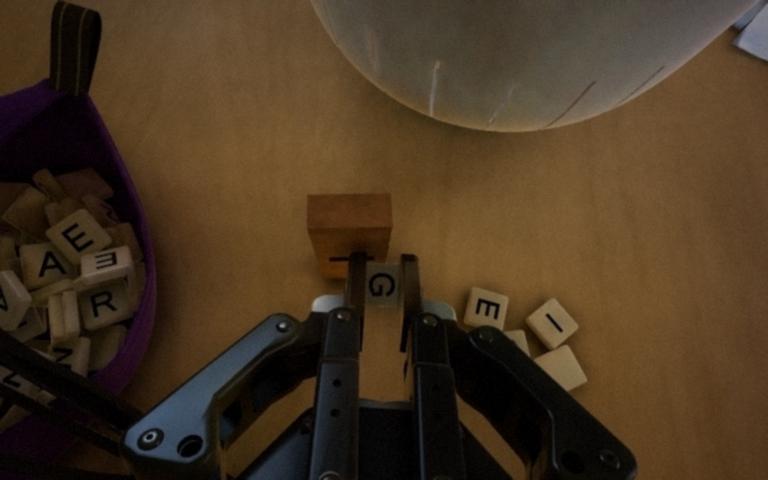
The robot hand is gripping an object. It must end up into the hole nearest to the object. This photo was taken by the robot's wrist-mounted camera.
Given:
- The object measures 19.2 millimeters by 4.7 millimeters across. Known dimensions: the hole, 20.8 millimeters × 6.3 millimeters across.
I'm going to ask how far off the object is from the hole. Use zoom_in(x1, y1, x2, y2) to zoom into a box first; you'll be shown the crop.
zoom_in(290, 170, 500, 380)
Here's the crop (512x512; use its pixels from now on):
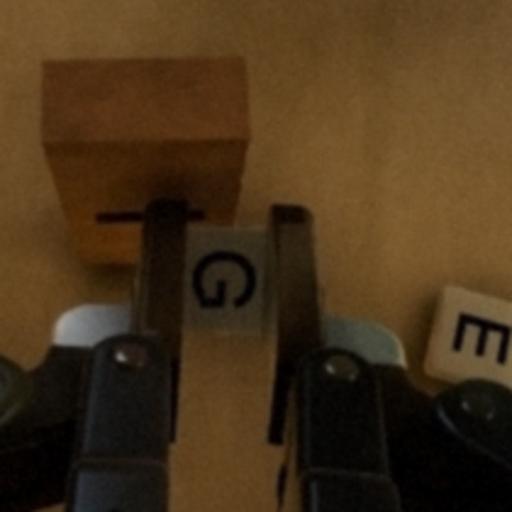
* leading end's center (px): (227, 227)
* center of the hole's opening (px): (150, 216)
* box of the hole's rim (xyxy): [92, 210, 206, 223]
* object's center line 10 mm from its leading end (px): (225, 281)
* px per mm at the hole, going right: 5.4
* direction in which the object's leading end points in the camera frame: [0.03, -0.99, 0.10]
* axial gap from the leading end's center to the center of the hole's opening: 3.0 mm
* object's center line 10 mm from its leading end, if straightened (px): (229, 280)
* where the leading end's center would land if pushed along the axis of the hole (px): (226, 211)

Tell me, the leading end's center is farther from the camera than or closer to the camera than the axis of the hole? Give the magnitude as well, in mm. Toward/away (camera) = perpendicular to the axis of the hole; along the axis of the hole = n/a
1.8 mm closer

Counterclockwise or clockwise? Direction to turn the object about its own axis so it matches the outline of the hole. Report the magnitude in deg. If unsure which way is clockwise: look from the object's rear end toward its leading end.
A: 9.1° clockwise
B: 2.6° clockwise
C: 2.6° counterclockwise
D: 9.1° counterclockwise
A

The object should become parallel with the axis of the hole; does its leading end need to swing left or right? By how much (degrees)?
3.7° left

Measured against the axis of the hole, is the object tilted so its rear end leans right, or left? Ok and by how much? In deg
3.7° left

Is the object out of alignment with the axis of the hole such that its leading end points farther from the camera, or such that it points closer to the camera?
closer
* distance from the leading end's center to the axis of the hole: 14.2 mm
